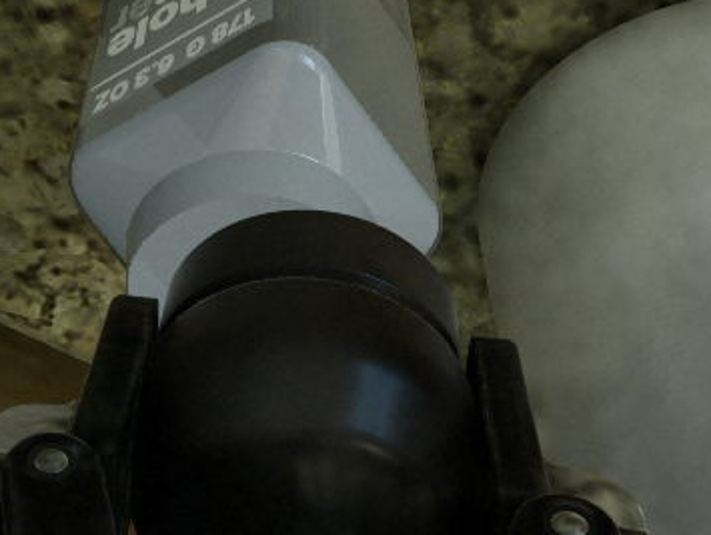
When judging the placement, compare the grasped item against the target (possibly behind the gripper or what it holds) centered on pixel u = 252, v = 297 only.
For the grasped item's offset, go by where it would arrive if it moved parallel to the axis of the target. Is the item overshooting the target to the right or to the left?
right
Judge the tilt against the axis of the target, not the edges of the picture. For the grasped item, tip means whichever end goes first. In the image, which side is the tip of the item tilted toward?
Right
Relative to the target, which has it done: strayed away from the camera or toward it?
away
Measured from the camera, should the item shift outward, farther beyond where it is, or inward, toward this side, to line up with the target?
Inward
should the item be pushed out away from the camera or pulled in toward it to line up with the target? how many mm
pulled in toward the camera, 2 mm
